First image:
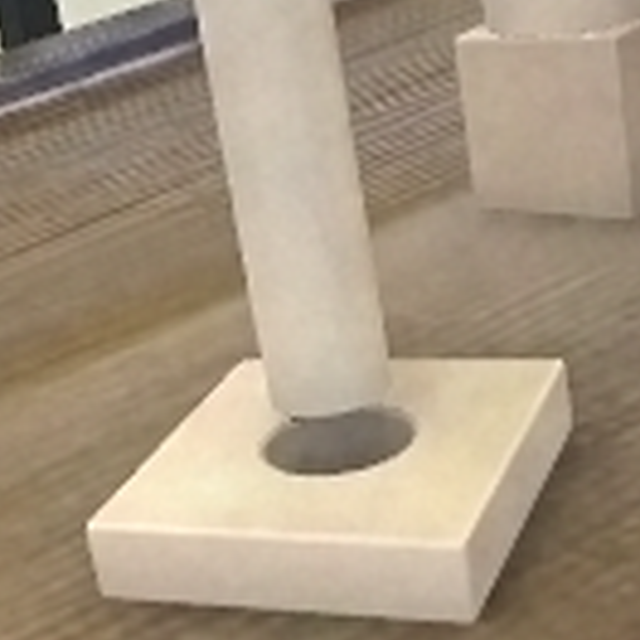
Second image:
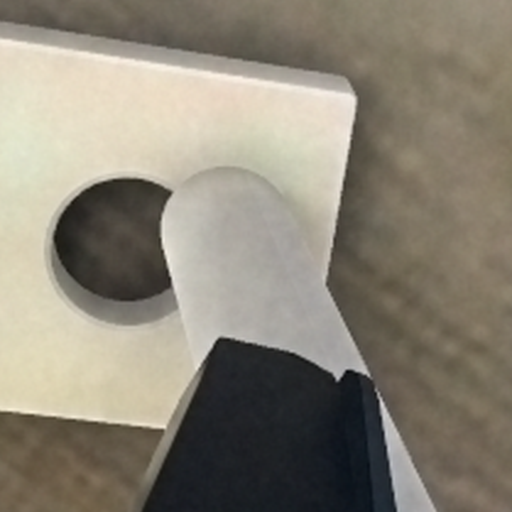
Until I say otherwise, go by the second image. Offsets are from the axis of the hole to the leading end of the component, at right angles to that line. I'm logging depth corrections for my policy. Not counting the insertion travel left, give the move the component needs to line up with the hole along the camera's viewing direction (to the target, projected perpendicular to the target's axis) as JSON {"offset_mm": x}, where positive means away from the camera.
{"offset_mm": 1.3}

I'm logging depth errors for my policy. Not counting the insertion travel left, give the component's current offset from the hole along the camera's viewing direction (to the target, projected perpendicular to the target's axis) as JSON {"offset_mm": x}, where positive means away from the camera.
{"offset_mm": -1.3}

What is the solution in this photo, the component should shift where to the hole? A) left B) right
A
